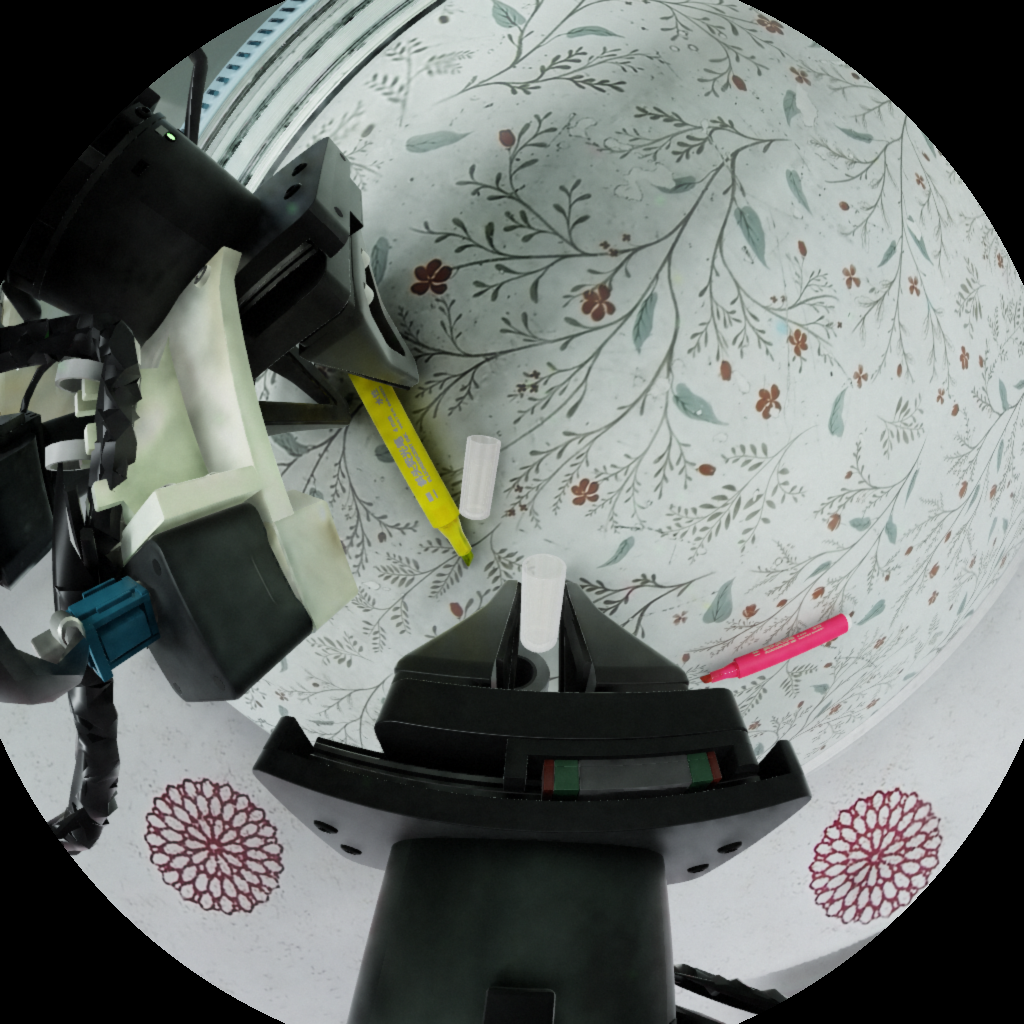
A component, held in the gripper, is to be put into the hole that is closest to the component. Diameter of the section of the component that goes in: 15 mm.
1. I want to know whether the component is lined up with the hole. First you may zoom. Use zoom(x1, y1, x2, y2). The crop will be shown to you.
zoom(420, 540, 600, 720)
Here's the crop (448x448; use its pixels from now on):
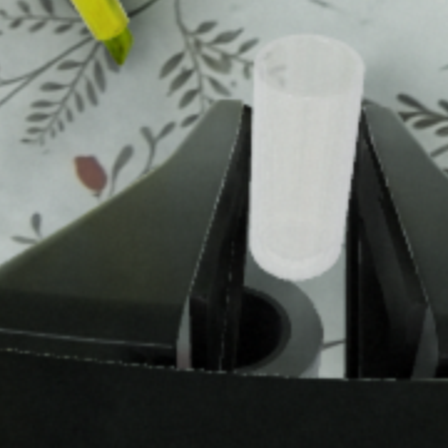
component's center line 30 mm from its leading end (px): (306, 101)
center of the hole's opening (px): (229, 327)

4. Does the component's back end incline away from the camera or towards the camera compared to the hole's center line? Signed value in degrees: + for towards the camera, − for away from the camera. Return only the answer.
3

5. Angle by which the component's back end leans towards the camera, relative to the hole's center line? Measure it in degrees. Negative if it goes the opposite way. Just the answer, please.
3
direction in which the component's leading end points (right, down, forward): [-0.01, 0.88, 0.47]
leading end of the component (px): (295, 247)
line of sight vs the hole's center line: 41 deg
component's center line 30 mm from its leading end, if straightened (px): (306, 94)

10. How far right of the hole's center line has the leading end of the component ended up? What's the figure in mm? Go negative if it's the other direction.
10.3

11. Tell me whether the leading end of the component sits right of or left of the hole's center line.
right
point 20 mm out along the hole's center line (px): (230, 246)
